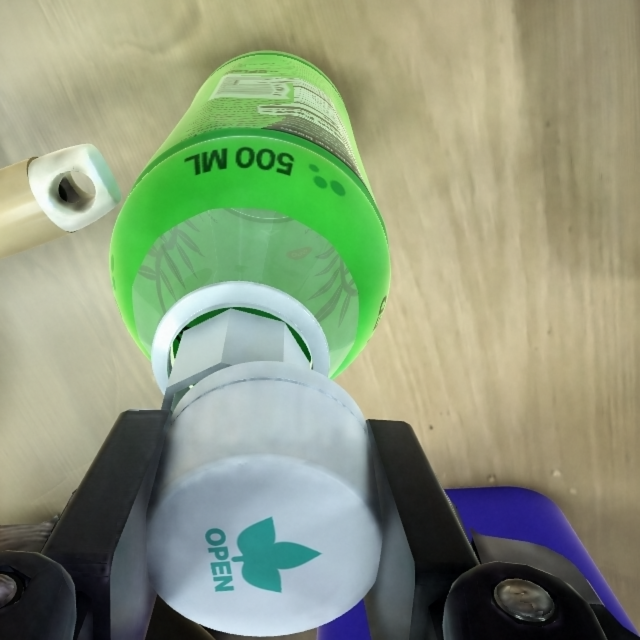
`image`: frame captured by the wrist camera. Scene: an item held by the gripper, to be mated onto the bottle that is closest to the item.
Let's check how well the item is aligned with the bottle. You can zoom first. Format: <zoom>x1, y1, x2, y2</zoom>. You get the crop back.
<zoom>90, 250, 480, 640</zoom>
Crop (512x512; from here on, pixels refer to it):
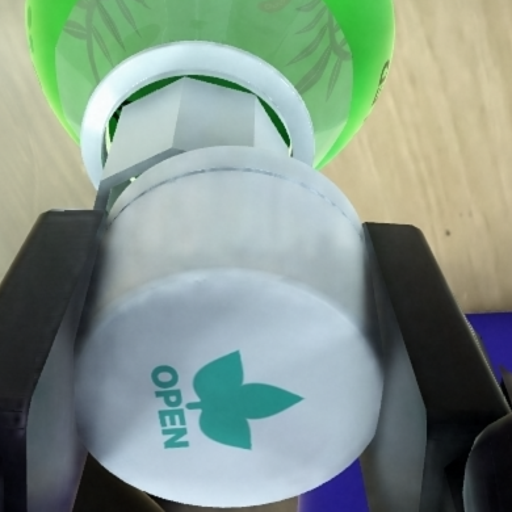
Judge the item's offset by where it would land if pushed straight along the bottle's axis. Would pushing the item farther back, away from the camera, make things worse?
No
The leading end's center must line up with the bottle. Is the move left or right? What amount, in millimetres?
Left, 5.7 mm
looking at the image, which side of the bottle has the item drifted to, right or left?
right
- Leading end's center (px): (234, 258)
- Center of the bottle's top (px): (187, 235)
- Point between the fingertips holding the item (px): (231, 295)
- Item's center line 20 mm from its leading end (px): (226, 397)
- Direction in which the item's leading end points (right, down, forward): [-0.03, -0.46, 0.89]
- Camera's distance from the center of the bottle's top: 10.4 cm
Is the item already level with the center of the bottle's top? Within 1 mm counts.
No
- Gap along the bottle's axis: 6.3 mm
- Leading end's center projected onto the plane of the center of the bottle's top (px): (236, 223)
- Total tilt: 1.4°
